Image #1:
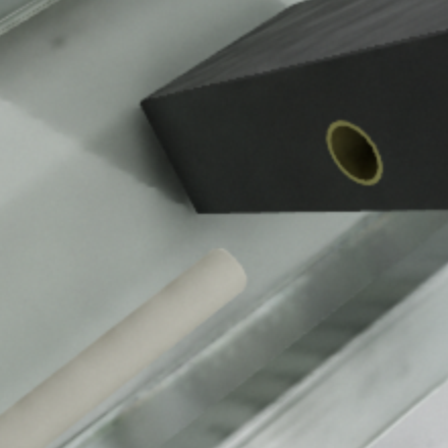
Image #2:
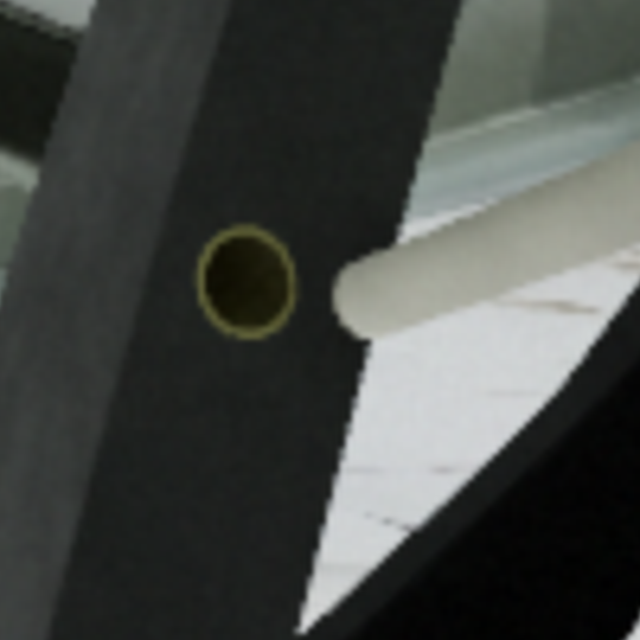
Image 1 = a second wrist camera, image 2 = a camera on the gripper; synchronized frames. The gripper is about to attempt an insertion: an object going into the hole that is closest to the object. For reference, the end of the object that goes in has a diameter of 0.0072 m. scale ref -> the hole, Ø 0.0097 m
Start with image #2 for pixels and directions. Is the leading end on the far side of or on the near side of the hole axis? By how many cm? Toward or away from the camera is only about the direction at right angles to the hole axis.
Near side, 0.39 cm

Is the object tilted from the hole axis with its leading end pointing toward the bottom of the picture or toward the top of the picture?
Down

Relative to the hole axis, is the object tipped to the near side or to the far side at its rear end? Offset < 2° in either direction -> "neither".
neither
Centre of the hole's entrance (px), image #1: [353, 153]
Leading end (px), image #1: [231, 266]
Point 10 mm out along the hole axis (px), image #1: [306, 186]
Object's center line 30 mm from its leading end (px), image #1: [66, 396]
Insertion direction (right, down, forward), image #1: [0.79, -0.54, 0.29]
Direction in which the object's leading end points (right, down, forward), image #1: [0.78, -0.59, 0.21]
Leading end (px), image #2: [367, 300]
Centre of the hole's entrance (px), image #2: [247, 282]
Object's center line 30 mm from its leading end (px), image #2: [541, 231]
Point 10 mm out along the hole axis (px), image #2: [293, 273]
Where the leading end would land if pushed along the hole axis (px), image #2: [220, 326]
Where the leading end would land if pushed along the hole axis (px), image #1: [380, 160]

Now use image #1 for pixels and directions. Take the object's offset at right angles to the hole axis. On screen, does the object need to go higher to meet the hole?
Yes

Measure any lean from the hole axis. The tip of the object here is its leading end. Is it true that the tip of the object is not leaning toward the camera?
No

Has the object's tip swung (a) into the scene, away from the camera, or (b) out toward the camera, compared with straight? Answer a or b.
b
